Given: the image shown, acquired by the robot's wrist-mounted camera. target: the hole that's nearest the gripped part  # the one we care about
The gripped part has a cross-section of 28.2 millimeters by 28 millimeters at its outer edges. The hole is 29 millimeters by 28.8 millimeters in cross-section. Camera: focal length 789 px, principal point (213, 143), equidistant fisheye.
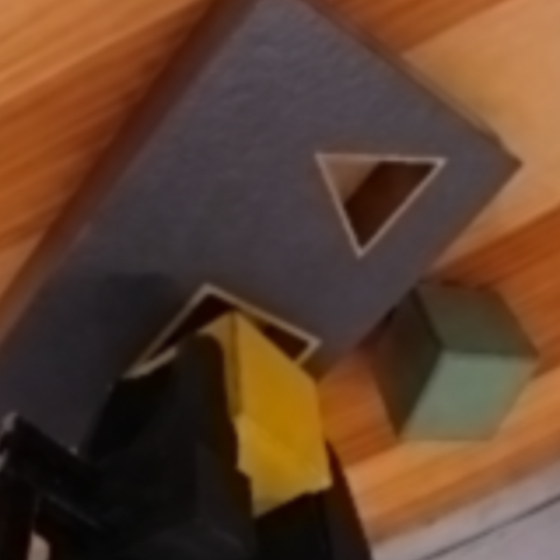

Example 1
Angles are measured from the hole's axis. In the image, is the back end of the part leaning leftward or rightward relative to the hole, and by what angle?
Leftward, 5°

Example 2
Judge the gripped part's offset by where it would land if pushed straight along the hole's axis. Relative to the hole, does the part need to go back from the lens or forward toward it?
Back from the lens, 3.2 mm.

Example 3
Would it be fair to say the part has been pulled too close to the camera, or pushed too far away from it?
pulled

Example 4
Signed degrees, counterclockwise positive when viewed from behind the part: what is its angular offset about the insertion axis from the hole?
-14
